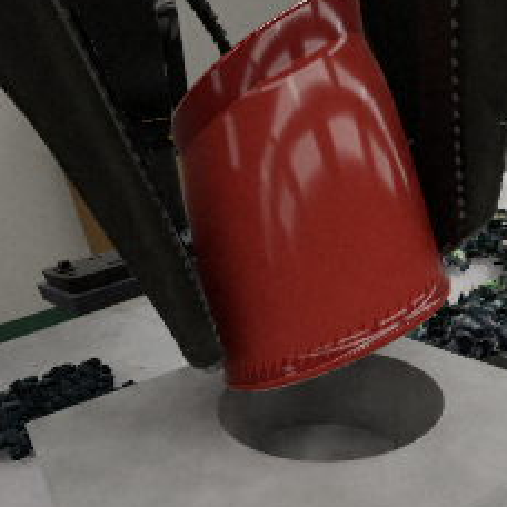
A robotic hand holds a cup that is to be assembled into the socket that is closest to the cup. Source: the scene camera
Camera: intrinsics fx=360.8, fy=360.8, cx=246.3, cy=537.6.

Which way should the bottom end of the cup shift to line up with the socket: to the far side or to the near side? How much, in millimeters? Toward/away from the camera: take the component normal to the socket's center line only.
0.7 mm to the near side

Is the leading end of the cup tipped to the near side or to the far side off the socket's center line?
near side

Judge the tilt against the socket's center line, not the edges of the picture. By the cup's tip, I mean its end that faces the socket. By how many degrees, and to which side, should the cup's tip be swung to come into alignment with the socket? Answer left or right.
18 degrees, left

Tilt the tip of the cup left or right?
Left

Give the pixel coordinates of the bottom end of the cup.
[324, 336]

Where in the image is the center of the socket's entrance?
[324, 395]

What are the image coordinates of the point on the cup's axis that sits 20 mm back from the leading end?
[287, 191]

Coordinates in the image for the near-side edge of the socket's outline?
[321, 462]

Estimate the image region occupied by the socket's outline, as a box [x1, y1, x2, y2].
[216, 350, 443, 461]

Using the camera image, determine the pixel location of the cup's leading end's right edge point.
[448, 286]

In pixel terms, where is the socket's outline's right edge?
[442, 392]

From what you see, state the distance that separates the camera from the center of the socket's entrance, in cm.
7.7 cm

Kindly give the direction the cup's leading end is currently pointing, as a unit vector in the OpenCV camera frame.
[0.40, 0.71, 0.58]

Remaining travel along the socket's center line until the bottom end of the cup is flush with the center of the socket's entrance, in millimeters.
10.5 mm

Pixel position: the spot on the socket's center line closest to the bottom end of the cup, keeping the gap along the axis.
[327, 337]

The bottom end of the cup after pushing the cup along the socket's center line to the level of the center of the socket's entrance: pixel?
[322, 393]
